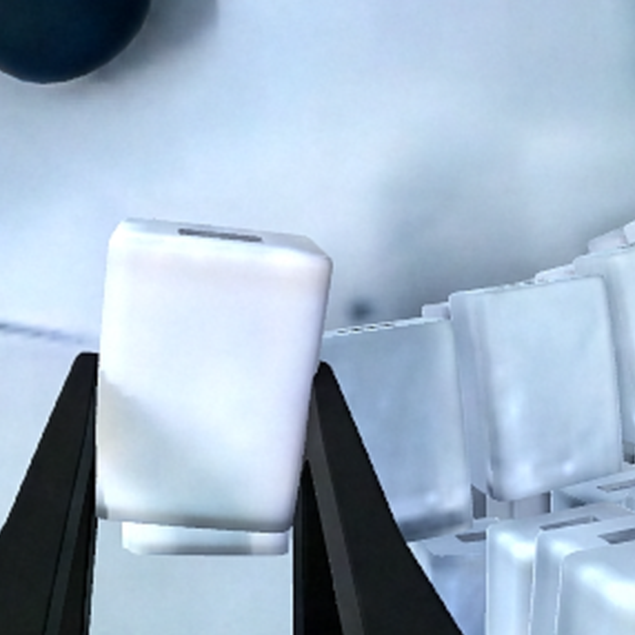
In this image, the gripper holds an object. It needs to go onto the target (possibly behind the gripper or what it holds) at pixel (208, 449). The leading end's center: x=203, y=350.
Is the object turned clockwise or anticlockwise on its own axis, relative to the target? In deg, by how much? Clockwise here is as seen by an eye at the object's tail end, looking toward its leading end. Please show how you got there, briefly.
Across its leading end, its midline runs from x=112, y=341 to x=293, y=358
Matched to the target, that would run from x=112, y=351 to x=293, y=349
So it's rolled about 6° clockwise
So: clockwise, 6°

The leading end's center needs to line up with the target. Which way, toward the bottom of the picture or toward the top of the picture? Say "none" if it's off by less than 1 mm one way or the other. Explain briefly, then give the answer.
Leading end at x=203, y=350, target at x=208, y=449
Gap along the axis ≈ 12.8 mm
Pushed straight on, it lands at x=203, y=346
Its miss has a component of 103.6 px toward the top of the picture
Scale that way ≈ 5.0 px/mm
Offset = 103.6 / 5.0 = 20.7 mm
So: down

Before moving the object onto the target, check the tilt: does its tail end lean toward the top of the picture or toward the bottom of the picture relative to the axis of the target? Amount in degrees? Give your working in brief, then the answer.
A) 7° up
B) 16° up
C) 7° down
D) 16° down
Leading end at x=203, y=350
20 mm back along its center line: x=206, y=393
If it were straight, that would be at x=204, y=358
The difference has a component of 34.9 px toward the bottom of the picture
At about 6.52 px/mm, that's 34.9 / 6.52 = 5.4 mm
Its tail end leans asin(5.4 / 20) = 16° that way, so its leading end points toward the top of the picture
So: D

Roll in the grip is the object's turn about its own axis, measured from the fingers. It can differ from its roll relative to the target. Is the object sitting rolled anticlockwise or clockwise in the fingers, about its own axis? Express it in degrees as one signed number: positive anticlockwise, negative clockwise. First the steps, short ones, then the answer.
Across its leading end, its midline runs from x=112, y=341 to x=293, y=358
Square in the fingers, that would run from x=112, y=346 to x=293, y=354
So it's rolled about 3° clockwise
So: -3
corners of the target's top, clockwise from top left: x=128, y=337, x=287, y=336, x=285, y=554, x=134, y=556
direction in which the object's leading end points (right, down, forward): [-0.04, -0.32, 0.95]
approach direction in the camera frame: [-0.03, -0.05, 1.00]
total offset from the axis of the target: 20.8 mm
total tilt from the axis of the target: 16°
